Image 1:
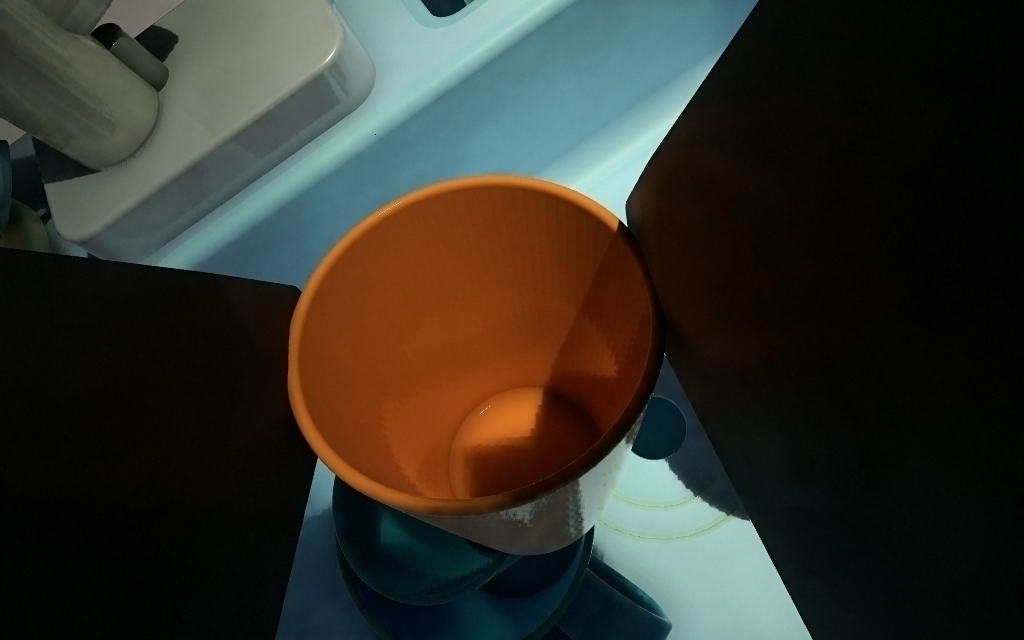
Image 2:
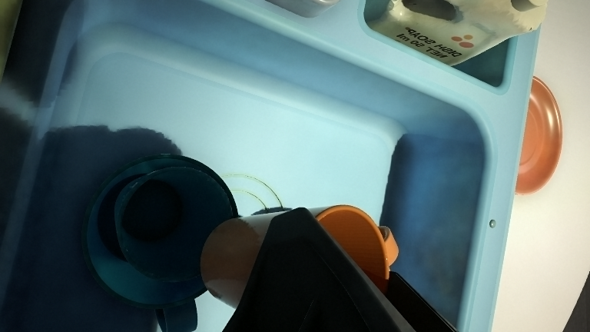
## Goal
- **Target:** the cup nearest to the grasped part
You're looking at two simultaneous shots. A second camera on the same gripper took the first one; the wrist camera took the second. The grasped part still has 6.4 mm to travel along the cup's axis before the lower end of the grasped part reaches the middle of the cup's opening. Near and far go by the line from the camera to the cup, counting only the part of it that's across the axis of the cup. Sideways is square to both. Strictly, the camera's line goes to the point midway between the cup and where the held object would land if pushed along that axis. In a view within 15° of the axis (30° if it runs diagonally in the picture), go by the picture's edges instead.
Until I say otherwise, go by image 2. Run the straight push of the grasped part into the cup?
No. Tilt the grasped part's rear end 11 degrees down in the image and 10 degrees toward the camera, pivoting on its leading end. Move the grasped part 23.1 mm toward the camera. Then guide it straight in.
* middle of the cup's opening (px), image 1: (424, 491)
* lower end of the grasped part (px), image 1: (529, 467)
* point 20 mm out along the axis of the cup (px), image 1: (375, 485)
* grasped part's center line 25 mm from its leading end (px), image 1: (507, 414)
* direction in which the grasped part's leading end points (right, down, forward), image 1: [0.15, 0.50, 0.85]
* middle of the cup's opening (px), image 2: (178, 224)
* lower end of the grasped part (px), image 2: (235, 259)
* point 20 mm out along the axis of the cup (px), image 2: (194, 233)
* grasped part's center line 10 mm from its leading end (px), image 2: (252, 262)
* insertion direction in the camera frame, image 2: [-0.48, -0.02, 0.88]
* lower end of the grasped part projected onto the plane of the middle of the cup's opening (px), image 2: (229, 256)
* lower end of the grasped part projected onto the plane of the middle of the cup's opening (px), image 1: (537, 469)

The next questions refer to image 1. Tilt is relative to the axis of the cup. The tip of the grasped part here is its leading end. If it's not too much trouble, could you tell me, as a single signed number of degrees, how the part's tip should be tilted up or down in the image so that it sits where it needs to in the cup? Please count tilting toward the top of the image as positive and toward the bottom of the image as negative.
+14°

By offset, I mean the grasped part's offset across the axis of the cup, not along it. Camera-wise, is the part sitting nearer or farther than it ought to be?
nearer

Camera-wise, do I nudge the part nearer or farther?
farther

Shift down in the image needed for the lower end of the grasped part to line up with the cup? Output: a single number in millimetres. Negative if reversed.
7.8

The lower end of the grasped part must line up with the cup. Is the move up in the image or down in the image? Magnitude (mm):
7.8 mm down
